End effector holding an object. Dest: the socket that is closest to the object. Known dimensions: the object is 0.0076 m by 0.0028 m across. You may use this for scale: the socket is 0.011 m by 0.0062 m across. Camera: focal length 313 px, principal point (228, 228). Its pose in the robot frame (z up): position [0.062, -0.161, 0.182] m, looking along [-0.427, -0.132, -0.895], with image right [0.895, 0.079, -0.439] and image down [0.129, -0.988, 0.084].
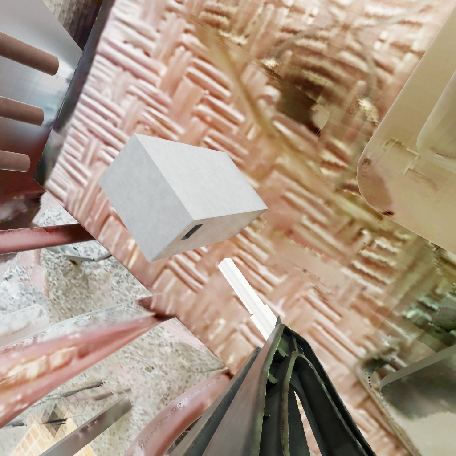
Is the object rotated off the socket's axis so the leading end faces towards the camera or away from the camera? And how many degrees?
away, 10.3°

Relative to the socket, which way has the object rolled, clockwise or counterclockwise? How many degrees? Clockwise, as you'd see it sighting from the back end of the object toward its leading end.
counterclockwise, 0.7°

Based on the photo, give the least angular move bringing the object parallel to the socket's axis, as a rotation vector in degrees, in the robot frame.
[6, 6, -5]

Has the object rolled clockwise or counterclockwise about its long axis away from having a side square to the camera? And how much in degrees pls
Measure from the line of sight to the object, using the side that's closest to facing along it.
counterclockwise, 31.2°

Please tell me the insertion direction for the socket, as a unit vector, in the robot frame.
[-0.70, 0.72, 0.00]

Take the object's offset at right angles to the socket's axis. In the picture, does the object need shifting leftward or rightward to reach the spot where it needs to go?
It needs shifting leftward.

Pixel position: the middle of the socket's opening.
(191, 232)

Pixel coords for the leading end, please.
(223, 261)

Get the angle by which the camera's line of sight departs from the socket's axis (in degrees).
75.1°

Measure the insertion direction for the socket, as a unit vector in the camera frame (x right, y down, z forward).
[-0.57, -0.80, 0.20]

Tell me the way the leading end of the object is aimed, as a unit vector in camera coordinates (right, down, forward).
[-0.56, -0.74, 0.37]

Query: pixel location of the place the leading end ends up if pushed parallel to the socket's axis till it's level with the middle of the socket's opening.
(199, 226)

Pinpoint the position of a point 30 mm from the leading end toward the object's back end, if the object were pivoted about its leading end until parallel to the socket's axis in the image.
(267, 324)
